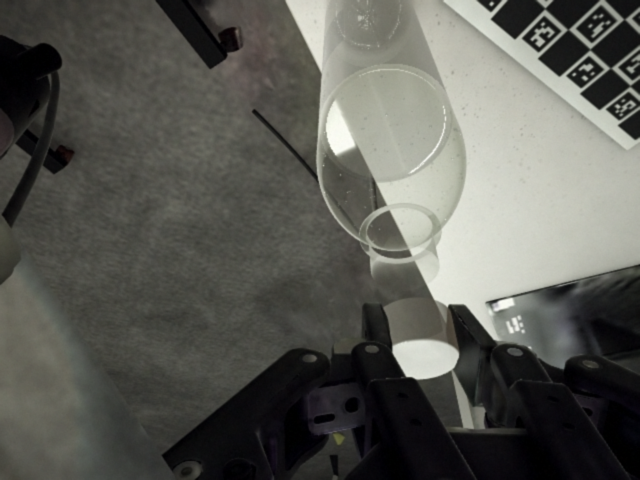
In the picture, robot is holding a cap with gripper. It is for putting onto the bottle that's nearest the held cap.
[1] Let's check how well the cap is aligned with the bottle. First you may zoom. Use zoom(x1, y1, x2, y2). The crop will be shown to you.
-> zoom(240, 180, 490, 430)
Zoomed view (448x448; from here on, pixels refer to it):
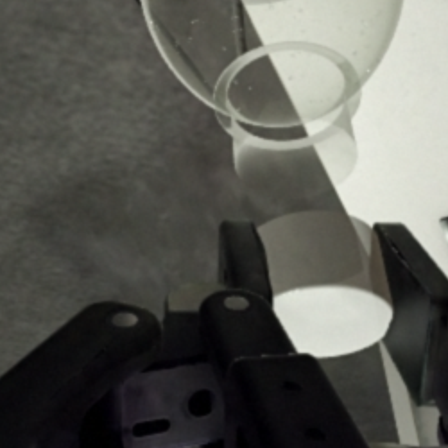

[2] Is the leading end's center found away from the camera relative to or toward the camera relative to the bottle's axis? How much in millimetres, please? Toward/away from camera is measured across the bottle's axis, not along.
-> away, 20 mm

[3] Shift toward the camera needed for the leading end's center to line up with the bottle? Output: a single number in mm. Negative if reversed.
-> 20

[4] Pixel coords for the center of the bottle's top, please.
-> [287, 102]

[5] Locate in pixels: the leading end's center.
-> [310, 251]

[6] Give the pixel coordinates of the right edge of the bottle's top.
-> [362, 92]

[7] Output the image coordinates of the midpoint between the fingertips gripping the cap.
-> [307, 260]

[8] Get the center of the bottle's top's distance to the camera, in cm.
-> 17.7 cm

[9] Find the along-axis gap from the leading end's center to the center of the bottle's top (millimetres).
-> 27 mm

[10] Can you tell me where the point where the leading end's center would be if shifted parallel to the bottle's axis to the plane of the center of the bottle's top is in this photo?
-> [296, 158]

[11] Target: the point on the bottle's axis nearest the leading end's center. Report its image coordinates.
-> [300, 196]
